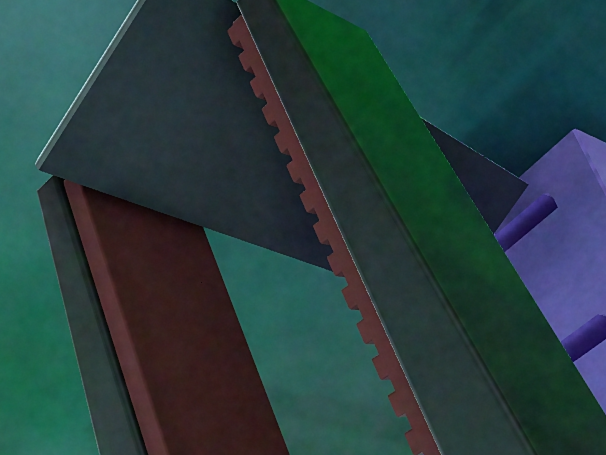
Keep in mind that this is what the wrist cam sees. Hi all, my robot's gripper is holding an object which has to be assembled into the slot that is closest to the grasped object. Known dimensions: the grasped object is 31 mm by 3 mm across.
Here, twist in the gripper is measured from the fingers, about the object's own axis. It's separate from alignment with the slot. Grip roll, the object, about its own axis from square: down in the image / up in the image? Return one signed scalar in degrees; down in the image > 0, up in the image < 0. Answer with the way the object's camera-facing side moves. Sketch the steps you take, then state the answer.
Across its leading end, its midline runs from (436, 304) to (523, 180)
Square in the fingers, that would run from (421, 282) to (541, 201)
So it's rolled about 23° up in the image
Final answer: -23

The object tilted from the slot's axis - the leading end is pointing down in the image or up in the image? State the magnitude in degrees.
5° down

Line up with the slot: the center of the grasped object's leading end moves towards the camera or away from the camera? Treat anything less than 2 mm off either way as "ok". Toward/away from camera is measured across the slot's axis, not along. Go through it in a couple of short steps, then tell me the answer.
Leading end at (479, 243), slot at (498, 244)
Gap along the axis ≈ 9.5 mm
Pushed straight in, it lands at (510, 253)
Its miss has a component of 14.1 px towards the camera
Scale that way ≈ 3.42 px/mm
Offset = 14.1 / 3.42 = 4.1 mm
Final answer: Away

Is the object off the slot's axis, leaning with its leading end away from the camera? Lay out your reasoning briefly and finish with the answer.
If it were straight, the object would be seen about 46° from end-on
It's seen about 34° from end-on
Its rear end leans 46 - 34 = 12° towards the camera, so its leading end points away from the camera
Final answer: Yes

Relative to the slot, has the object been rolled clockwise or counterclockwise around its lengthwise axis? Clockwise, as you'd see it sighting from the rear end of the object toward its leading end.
Counterclockwise

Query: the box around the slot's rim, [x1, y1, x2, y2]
[448, 194, 556, 296]

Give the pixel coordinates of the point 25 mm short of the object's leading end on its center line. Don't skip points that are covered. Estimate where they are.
(409, 210)

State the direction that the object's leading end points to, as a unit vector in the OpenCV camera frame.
[0.58, 0.29, 0.76]

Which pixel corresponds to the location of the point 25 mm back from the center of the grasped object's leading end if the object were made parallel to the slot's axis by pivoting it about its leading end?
(387, 215)
